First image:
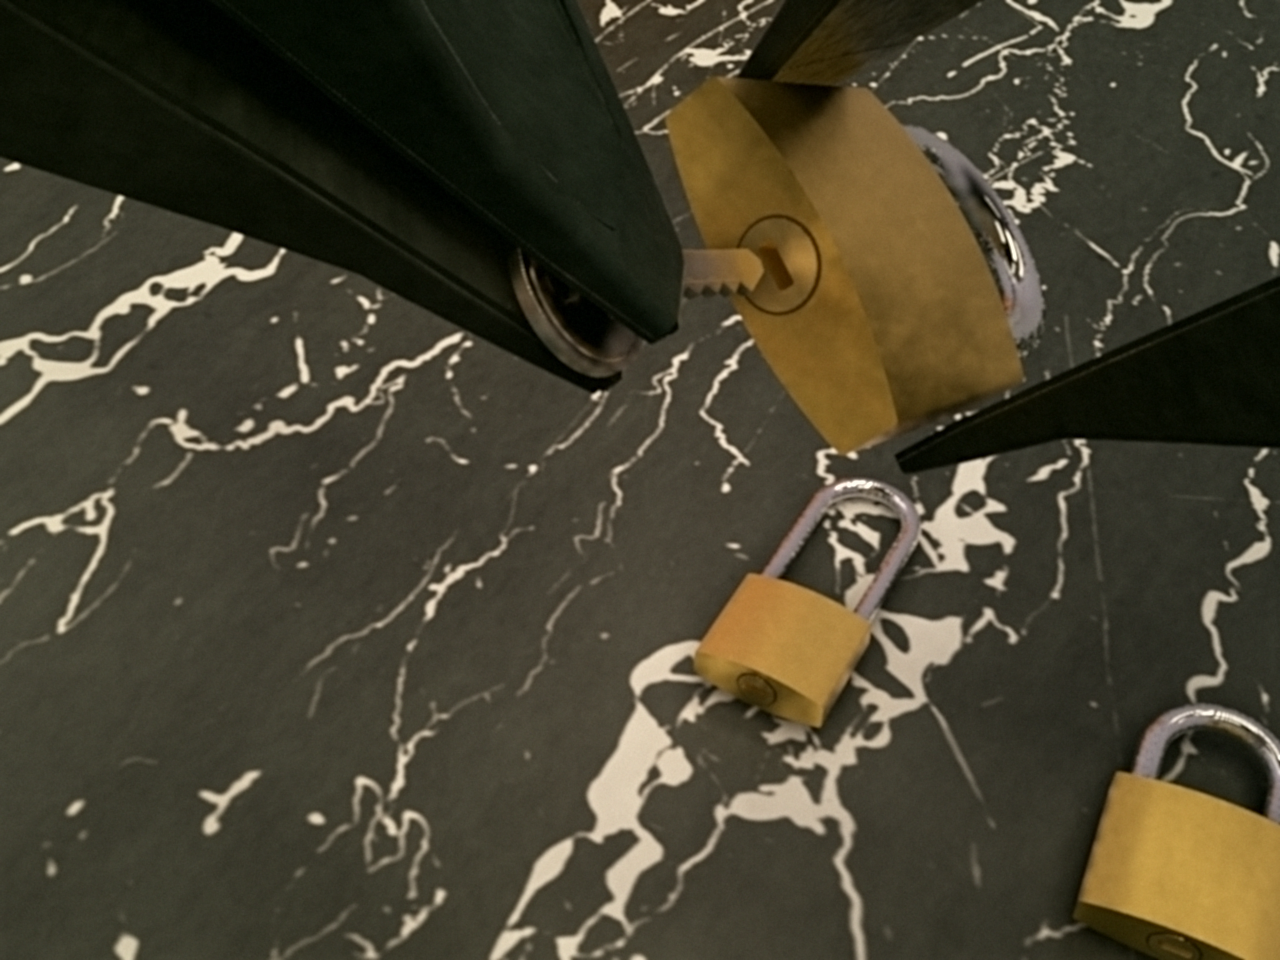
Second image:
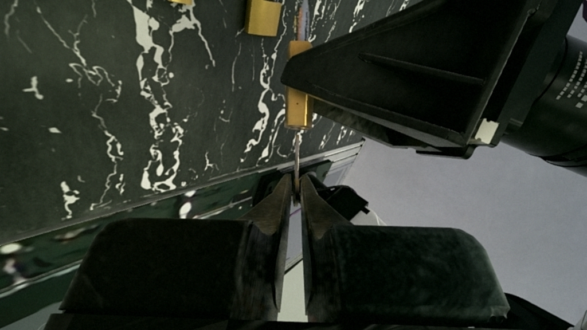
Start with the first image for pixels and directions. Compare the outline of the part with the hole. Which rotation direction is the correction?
Counterclockwise
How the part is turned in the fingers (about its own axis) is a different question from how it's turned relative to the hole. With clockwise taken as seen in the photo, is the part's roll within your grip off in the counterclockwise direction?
No
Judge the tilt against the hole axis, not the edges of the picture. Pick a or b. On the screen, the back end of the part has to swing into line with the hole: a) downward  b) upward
a
